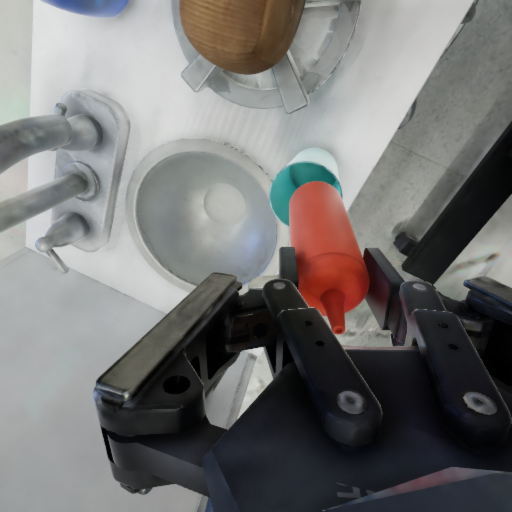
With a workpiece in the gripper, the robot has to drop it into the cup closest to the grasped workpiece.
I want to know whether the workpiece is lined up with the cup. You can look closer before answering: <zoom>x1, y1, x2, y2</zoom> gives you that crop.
<zoom>190, 100, 450, 360</zoom>
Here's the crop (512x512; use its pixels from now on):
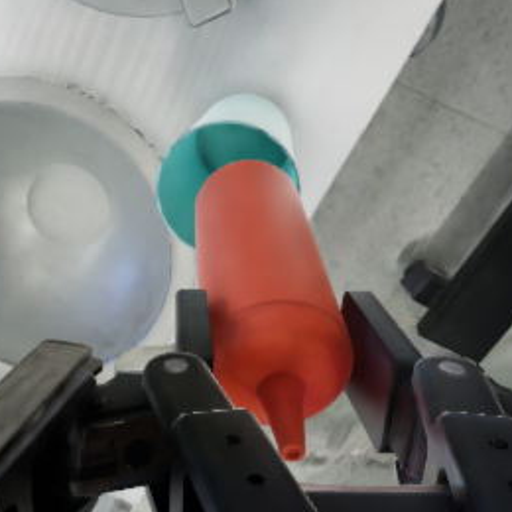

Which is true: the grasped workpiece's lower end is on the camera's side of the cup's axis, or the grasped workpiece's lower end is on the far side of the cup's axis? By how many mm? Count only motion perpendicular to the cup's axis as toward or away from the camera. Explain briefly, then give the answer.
Leading end at (246, 207), cup at (226, 193)
Gap along the axis ≈ 5.1 mm
Pushed straight in, it lands at (247, 201)
Its miss has a component of 3.0 px away from the camera
Scale that way ≈ 2.84 px/mm
Offset = 3.0 / 2.84 = 1.1 mm
Final answer: 1.1 mm to the far side

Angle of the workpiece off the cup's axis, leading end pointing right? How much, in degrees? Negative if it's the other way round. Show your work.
Leading end at (246, 207)
50 mm back along its center line: (261, 286)
If it were straight, that would be at (231, 271)
The difference has a component of 33.9 px right
At about 3.74 px/mm, that's 33.9 / 3.74 = 9.1 mm
Its tail end leans asin(9.1 / 50) = 10° that way, so its leading end points left
Final answer: -10

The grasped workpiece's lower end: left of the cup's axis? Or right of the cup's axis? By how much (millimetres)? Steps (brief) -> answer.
Leading end at (246, 207), cup at (226, 193)
Gap along the axis ≈ 5.1 mm
Pushed straight in, it lands at (247, 201)
Its miss has a component of 23.2 px right
Scale that way ≈ 2.98 px/mm
Offset = 23.2 / 2.98 = 7.8 mm
Final answer: 7.8 mm right

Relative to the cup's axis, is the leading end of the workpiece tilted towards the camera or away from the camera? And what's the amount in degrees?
3° towards

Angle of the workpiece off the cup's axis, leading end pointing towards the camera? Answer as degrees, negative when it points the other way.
3

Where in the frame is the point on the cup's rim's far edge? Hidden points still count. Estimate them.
(209, 254)

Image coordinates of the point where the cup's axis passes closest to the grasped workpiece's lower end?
(224, 198)
